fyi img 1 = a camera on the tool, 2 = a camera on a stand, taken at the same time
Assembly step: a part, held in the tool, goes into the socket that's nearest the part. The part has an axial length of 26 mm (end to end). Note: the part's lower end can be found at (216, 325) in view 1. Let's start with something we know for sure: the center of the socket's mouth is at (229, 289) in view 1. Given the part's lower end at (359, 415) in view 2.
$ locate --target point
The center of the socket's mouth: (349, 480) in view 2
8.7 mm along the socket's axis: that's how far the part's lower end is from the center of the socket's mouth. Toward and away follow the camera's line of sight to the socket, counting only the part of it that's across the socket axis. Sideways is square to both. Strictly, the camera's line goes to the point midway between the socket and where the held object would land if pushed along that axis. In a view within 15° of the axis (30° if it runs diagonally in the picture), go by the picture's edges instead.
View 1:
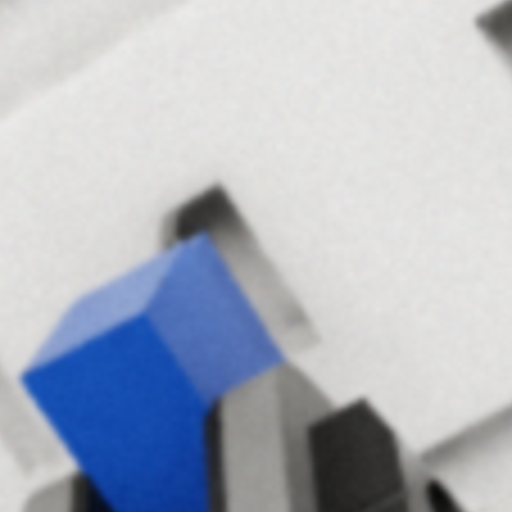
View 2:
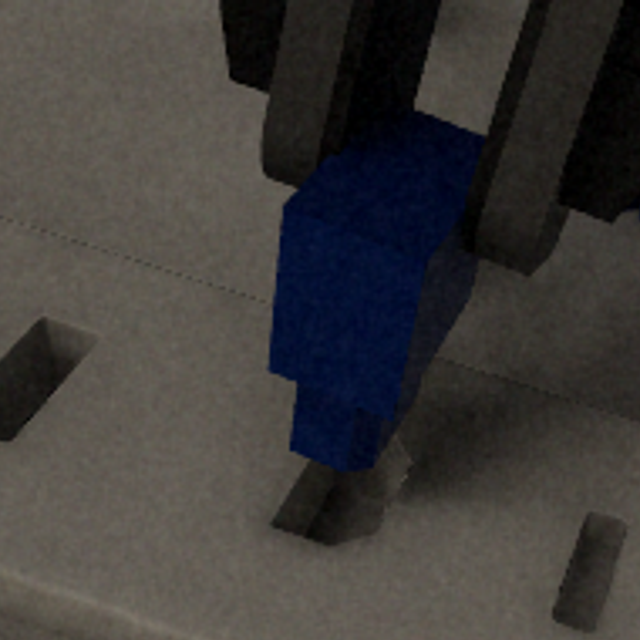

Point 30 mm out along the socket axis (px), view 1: (175, 406)
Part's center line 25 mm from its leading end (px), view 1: (157, 448)
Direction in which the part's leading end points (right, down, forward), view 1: [0.15, -0.27, 0.95]
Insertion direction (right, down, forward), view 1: [0.12, -0.21, 0.97]
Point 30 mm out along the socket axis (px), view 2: (370, 228)
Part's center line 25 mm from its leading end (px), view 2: (400, 186)
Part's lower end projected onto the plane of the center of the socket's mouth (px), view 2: (354, 478)
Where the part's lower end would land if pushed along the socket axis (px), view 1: (230, 295)
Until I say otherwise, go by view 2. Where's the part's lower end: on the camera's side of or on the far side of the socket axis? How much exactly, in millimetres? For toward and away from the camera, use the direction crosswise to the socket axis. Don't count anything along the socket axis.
Far side, 0.5 mm
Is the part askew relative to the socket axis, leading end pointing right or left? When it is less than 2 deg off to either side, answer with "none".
Left
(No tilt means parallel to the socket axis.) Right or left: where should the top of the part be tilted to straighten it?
left
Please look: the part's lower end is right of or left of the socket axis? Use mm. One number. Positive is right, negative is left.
0.5
